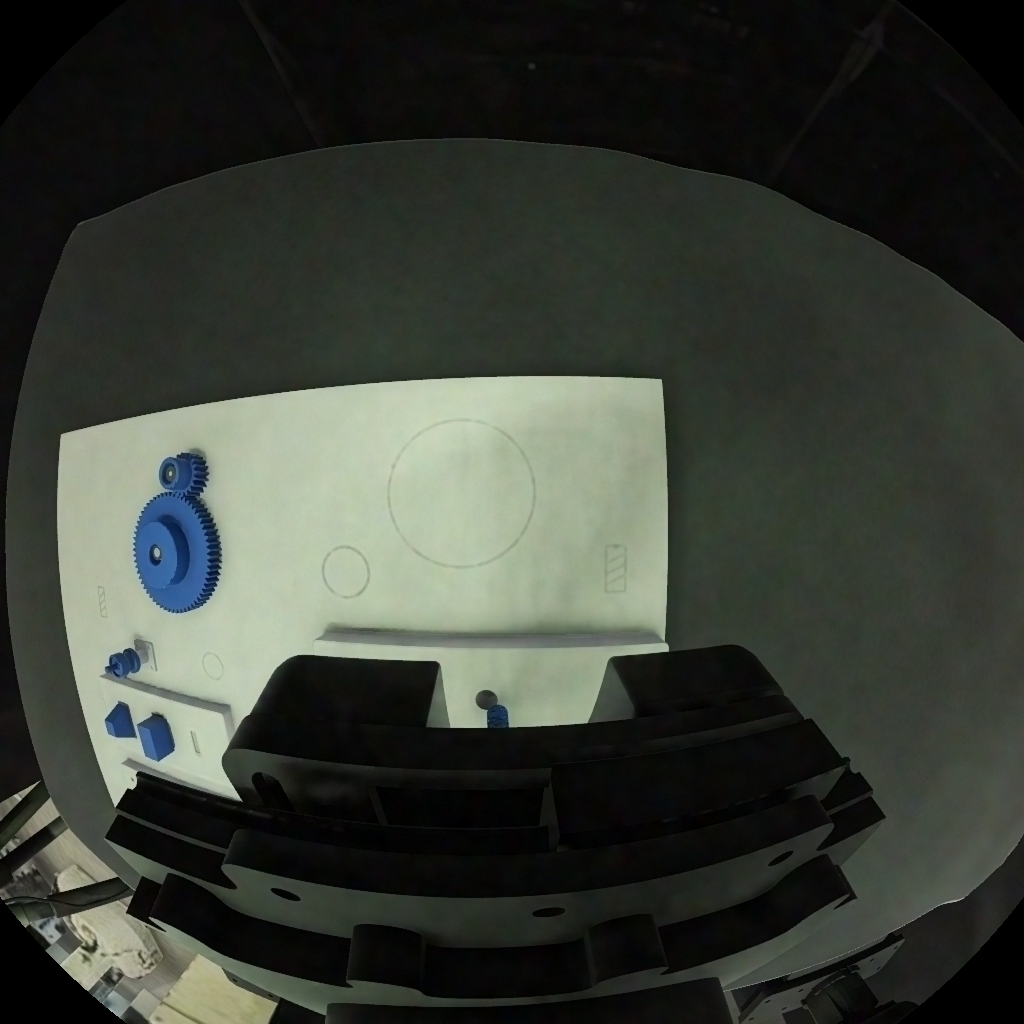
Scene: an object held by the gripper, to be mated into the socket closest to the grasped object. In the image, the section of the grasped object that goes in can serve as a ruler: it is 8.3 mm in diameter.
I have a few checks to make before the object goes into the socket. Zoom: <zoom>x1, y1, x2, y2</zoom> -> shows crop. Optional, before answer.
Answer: <zoom>440, 640, 540, 740</zoom>
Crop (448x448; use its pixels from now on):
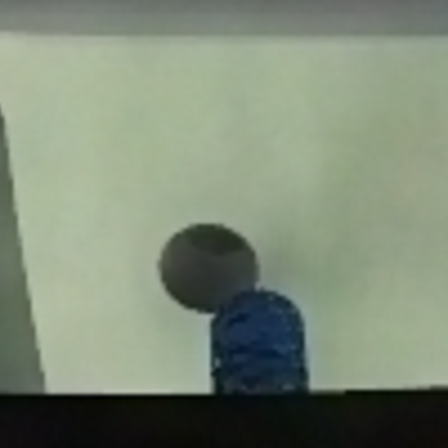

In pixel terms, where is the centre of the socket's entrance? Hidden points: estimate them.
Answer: x=208, y=269

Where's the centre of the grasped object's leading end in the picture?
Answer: x=256, y=324

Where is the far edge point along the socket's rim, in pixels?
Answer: x=201, y=312

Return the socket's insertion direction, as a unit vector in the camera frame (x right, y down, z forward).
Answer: [0.03, 0.00, 1.00]

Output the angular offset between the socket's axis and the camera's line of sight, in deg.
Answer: 25 deg

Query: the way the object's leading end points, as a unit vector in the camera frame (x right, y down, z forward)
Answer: [-0.05, -0.09, 0.99]

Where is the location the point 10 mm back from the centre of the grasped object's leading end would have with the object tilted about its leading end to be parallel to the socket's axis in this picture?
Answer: x=249, y=374

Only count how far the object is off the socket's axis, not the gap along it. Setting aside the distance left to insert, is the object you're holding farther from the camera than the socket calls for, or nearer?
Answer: Farther

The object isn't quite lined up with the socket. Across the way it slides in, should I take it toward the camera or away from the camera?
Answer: toward

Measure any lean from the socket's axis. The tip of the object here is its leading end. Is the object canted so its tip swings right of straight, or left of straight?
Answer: Left

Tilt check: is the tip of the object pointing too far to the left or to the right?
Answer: left
